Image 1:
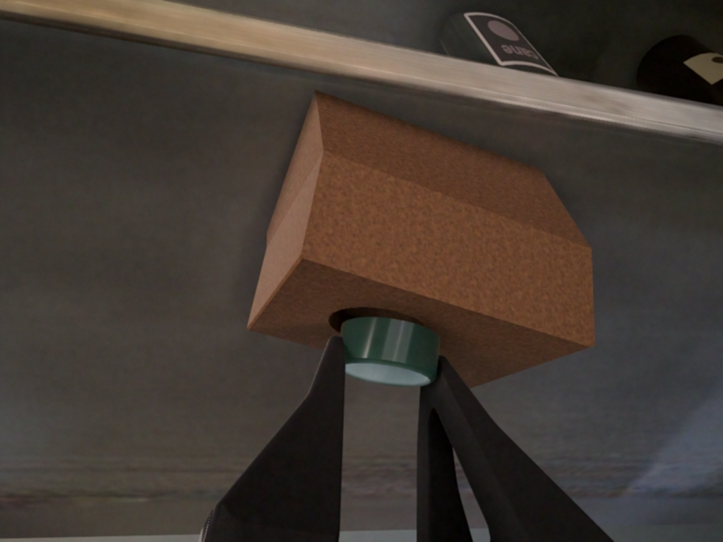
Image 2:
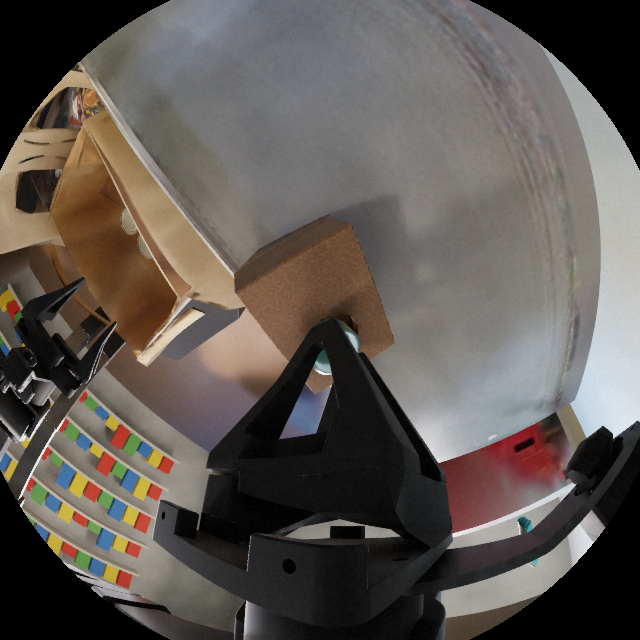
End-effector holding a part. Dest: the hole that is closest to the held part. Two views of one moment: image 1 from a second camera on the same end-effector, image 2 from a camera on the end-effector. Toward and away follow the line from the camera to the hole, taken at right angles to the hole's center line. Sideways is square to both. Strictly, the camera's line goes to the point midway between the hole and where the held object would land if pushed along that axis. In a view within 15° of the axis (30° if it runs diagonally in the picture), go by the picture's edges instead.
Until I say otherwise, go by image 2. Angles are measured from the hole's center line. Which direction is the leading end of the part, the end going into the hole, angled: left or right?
left
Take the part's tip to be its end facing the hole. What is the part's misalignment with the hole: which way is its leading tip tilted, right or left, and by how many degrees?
Left, 4 degrees
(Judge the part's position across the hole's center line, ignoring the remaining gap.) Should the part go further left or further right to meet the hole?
right
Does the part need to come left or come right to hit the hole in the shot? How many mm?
Right, 4.8 mm
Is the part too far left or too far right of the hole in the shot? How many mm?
Left, 4.8 mm
